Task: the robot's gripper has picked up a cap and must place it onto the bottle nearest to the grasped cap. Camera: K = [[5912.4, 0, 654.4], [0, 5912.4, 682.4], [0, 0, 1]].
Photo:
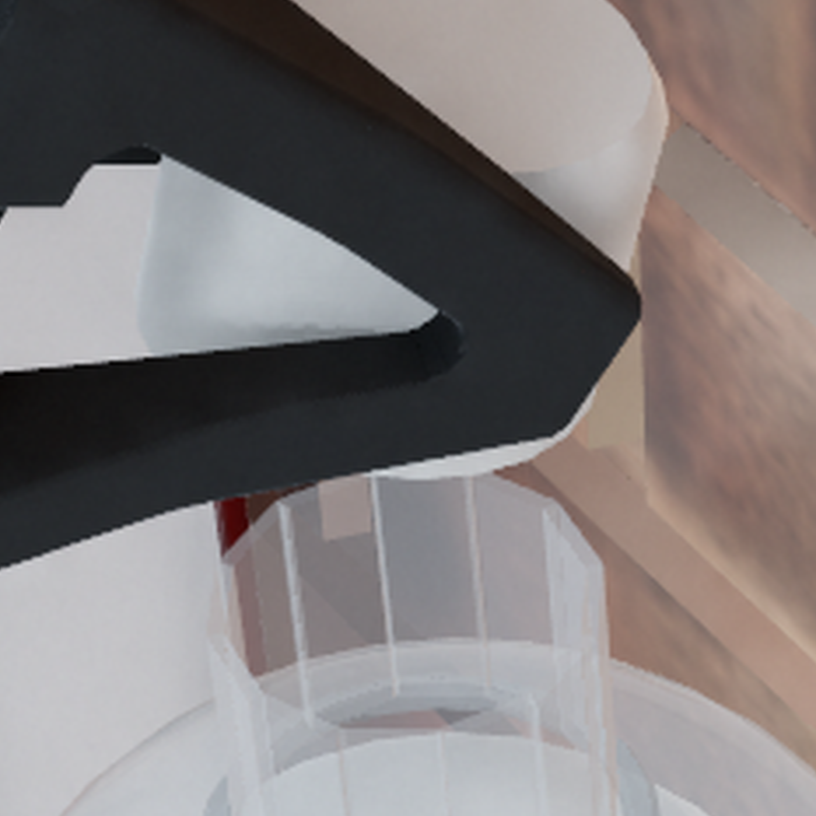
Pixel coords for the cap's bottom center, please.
[368, 332]

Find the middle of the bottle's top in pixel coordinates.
[404, 599]

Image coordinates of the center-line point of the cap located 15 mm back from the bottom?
[399, 186]

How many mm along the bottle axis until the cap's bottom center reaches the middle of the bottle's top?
15 mm

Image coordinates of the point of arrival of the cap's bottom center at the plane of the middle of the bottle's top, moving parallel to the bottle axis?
[382, 464]

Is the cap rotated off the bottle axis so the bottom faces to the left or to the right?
Left

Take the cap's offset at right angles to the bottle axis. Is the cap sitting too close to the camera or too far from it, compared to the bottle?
Too far

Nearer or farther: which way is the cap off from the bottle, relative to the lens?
Farther

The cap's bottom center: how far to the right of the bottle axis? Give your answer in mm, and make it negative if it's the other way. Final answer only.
-1

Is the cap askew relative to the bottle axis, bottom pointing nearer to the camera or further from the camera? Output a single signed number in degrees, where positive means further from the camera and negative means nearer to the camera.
-2

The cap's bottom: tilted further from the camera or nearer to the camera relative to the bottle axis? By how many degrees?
Nearer, 2 degrees
